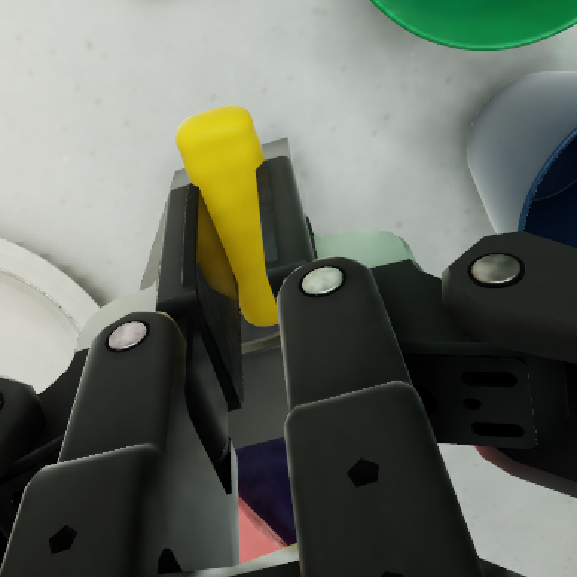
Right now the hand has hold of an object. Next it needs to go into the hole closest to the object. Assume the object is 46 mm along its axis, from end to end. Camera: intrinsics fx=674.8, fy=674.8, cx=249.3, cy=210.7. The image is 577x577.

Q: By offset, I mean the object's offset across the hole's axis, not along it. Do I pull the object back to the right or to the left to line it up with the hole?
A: left

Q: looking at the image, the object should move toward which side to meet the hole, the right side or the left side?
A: the left side

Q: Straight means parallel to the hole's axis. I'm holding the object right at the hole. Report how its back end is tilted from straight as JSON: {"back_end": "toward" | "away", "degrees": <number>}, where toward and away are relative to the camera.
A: {"back_end": "toward", "degrees": 8}

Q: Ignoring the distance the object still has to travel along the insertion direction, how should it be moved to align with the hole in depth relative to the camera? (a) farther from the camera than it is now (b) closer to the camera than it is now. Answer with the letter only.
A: a

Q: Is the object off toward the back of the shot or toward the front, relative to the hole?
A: Toward the front

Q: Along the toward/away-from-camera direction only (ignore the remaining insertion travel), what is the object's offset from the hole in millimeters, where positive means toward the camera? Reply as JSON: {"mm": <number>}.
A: {"mm": 3.4}
